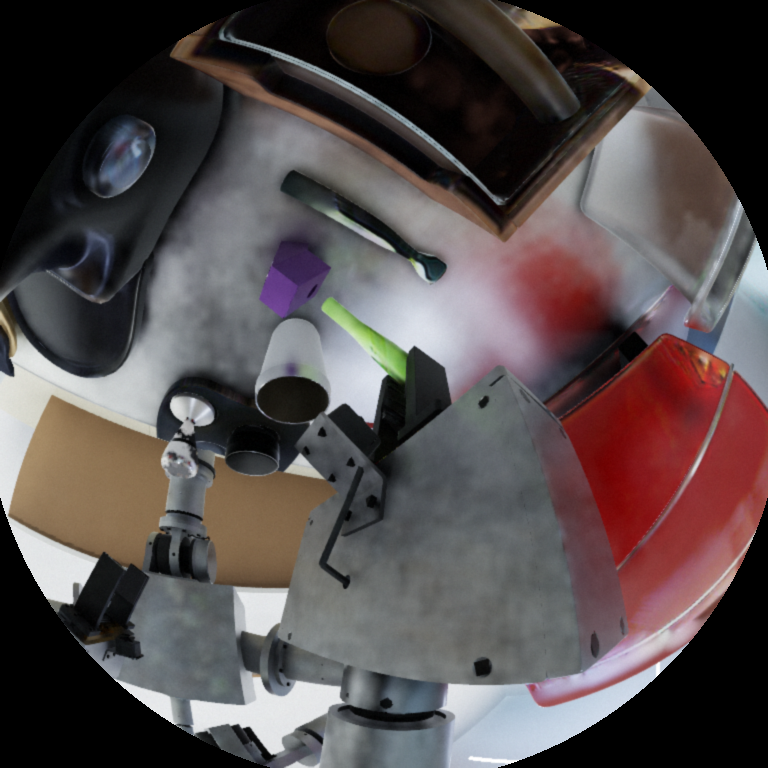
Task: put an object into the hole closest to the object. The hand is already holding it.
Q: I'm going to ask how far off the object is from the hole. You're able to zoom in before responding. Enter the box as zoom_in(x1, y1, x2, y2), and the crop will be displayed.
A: zoom_in(290, 250, 390, 350)
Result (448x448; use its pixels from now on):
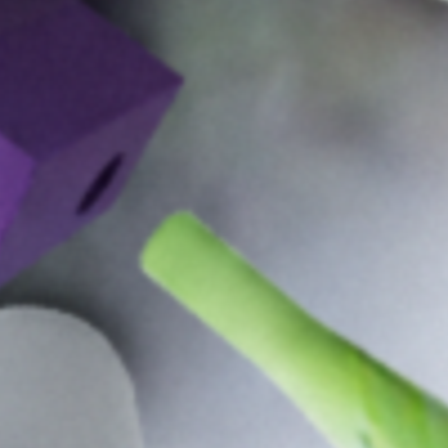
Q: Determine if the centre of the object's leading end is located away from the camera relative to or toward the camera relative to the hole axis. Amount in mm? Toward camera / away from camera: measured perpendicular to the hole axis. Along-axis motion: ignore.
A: Can't tell exactly from this view: probably between 3.0 mm toward and 10.0 mm away. I'd look again from closer, or from another side.
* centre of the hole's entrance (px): (100, 184)
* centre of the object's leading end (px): (155, 232)
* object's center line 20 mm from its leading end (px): (252, 313)
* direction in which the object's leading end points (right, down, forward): [-0.76, -0.64, -0.16]
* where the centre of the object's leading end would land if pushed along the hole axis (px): (101, 190)
